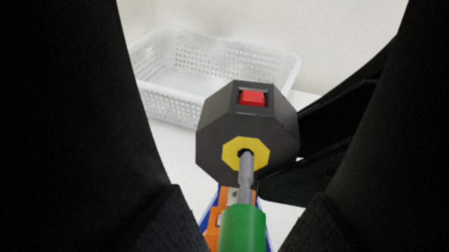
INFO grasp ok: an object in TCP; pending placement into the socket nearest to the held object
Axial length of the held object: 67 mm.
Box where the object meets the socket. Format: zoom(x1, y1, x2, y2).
zoom(190, 60, 340, 210)
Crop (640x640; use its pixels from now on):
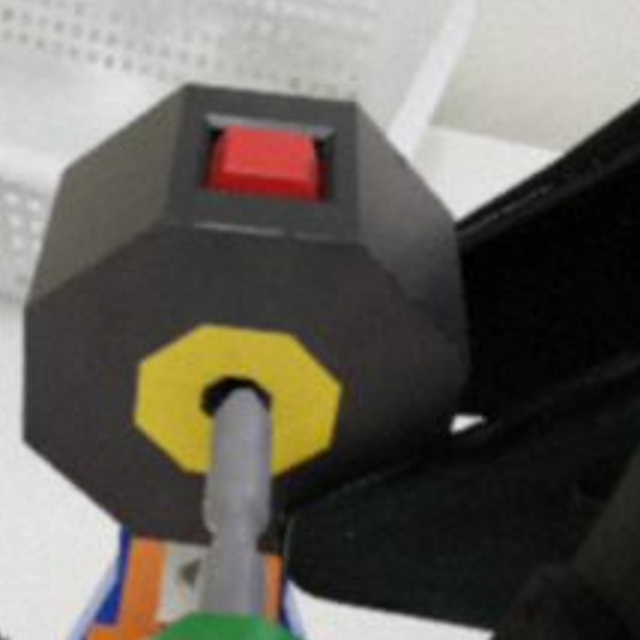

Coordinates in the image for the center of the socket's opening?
(236, 404)

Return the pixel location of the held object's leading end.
(243, 397)

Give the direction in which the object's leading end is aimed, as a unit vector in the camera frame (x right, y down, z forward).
[0.09, -0.61, 0.79]

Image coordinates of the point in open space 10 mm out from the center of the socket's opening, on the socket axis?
(231, 469)

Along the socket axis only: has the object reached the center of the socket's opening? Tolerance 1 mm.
No

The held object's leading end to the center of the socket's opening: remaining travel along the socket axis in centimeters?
1.07 cm

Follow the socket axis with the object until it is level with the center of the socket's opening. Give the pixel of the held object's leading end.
(248, 329)

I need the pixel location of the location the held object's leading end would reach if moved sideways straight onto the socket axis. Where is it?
(231, 474)

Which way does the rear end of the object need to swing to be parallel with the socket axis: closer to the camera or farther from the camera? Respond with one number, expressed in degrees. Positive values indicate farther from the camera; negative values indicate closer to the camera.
0

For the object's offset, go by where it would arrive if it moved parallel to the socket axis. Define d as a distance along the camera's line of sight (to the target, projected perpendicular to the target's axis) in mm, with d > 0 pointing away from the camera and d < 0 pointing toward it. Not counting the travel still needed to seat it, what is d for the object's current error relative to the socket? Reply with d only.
-10.9

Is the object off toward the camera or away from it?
toward

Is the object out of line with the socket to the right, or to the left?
right

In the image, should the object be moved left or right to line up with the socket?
Left
